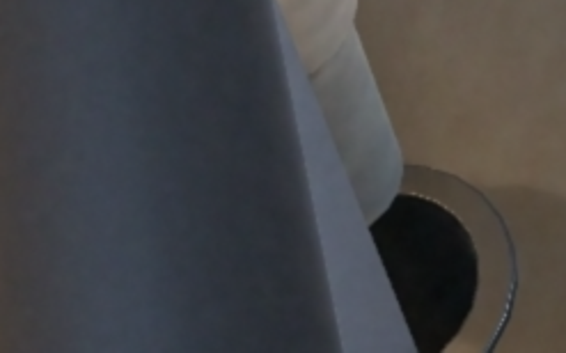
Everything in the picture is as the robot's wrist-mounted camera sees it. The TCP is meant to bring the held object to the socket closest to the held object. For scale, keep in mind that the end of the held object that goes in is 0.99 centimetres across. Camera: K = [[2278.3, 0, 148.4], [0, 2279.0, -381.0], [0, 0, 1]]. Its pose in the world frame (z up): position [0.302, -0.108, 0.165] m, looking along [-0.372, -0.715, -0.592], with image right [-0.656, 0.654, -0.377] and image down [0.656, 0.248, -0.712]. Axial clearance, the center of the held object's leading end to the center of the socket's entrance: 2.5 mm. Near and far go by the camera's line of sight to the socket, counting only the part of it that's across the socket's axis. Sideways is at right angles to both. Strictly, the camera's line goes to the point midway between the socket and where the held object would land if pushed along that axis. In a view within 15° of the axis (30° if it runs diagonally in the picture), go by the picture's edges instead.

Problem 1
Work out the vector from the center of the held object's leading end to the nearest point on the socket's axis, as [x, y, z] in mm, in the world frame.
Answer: [3.7, 5.9, 0.0]
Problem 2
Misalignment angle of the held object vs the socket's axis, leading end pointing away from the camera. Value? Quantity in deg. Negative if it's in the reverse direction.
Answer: 4
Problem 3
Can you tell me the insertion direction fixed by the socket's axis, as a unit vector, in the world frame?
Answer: [0.00, 0.00, -1.00]
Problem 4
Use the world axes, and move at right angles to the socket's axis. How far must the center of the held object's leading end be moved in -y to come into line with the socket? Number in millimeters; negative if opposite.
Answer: -6
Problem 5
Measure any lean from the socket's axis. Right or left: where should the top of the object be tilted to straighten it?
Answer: left
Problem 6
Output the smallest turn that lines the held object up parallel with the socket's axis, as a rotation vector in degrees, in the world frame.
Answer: [5, 3, 0]
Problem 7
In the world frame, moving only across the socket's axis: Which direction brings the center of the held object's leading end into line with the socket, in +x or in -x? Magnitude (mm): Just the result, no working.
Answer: 4 mm +x
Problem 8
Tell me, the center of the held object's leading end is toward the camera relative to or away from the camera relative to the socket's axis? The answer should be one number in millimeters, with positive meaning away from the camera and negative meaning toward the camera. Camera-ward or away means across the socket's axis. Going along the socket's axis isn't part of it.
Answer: 7
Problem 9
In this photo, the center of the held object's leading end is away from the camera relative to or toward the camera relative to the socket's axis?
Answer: Away
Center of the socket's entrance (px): [374, 285]
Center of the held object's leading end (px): [333, 183]
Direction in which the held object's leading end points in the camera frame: [0.28, 0.72, 0.64]
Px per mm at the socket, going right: 15.3
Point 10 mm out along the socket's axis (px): [324, 199]
